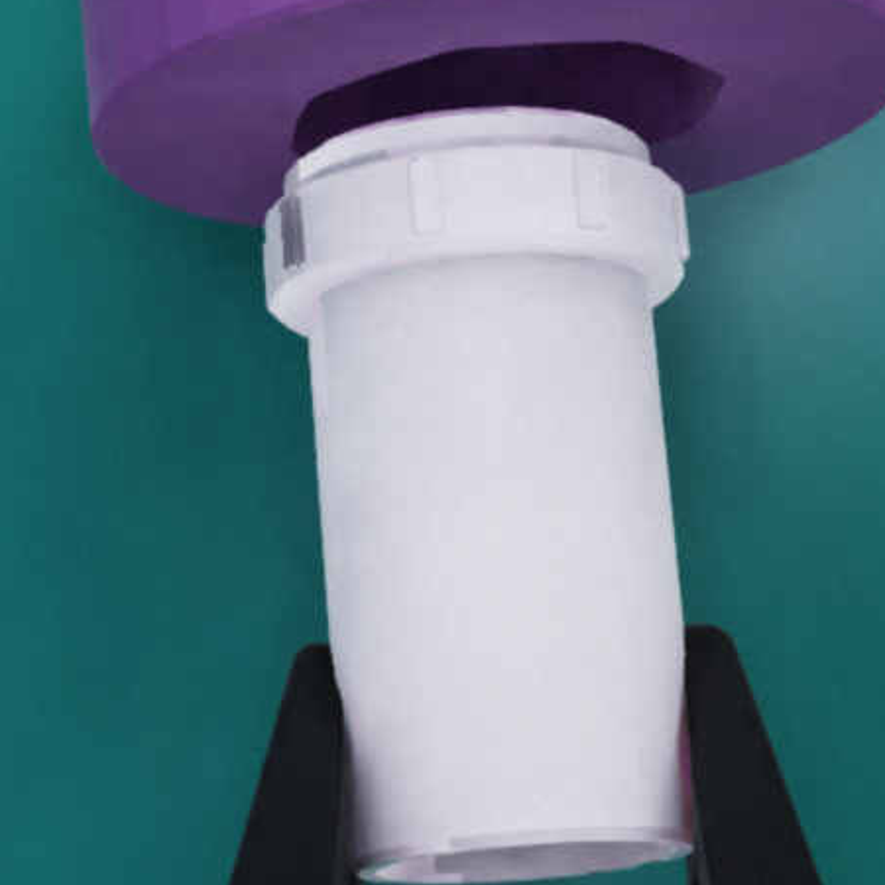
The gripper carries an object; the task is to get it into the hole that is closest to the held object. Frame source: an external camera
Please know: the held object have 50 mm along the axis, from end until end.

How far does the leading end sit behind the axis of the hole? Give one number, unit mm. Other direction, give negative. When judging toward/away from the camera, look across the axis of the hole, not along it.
4
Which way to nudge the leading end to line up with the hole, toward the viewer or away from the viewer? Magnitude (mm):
4 mm toward
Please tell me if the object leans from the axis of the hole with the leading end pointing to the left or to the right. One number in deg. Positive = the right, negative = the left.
1
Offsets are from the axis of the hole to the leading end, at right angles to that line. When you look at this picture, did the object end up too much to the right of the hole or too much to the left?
left
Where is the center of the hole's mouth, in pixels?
(505, 115)
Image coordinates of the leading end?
(465, 162)
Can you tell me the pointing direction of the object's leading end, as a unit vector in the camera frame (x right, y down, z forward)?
[-0.07, -0.95, 0.31]
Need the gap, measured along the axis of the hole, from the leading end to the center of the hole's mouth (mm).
2
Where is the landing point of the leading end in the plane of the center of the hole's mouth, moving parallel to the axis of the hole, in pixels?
(463, 137)
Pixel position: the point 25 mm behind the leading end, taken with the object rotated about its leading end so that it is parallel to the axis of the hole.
(503, 498)
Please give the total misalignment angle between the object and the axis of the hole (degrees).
1
